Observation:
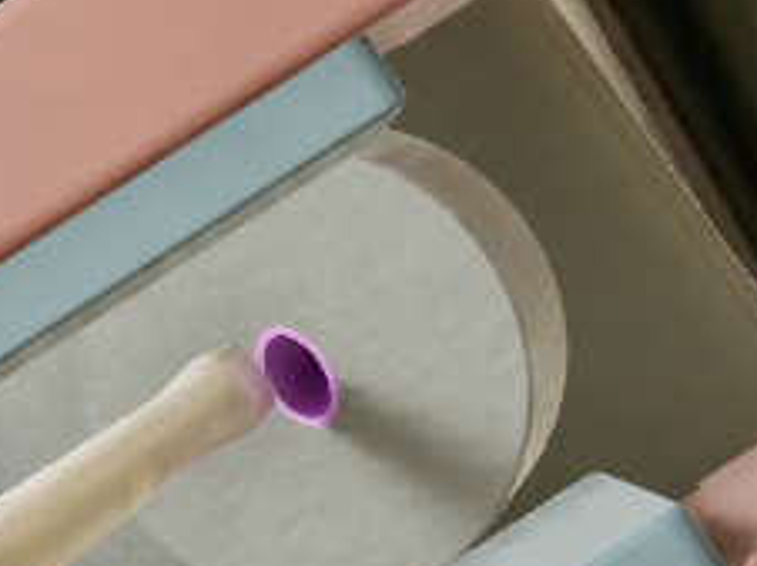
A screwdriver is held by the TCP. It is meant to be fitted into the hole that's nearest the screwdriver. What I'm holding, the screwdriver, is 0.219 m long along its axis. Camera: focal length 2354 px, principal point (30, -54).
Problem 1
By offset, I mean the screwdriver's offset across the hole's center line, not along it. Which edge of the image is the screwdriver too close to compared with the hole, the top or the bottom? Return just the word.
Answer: top
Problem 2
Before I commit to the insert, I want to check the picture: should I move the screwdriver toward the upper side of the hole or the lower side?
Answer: Move it toward the lower side in the picture.
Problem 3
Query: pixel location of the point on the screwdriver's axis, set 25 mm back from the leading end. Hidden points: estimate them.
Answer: (201, 415)
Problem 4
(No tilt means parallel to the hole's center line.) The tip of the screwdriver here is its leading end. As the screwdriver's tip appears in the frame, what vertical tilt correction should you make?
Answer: Tip tilted up
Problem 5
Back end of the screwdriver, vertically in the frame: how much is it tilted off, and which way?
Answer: 1.8°, up
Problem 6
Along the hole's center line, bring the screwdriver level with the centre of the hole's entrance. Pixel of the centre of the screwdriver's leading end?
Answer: (266, 366)
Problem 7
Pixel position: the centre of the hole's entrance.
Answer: (296, 376)
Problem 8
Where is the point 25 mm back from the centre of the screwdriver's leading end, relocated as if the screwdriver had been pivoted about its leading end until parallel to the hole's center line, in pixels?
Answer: (183, 422)
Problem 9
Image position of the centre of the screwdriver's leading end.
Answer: (255, 372)
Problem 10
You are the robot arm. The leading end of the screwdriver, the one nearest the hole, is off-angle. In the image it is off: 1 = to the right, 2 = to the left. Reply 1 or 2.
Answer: 2
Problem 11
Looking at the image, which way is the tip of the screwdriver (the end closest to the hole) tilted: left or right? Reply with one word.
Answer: left
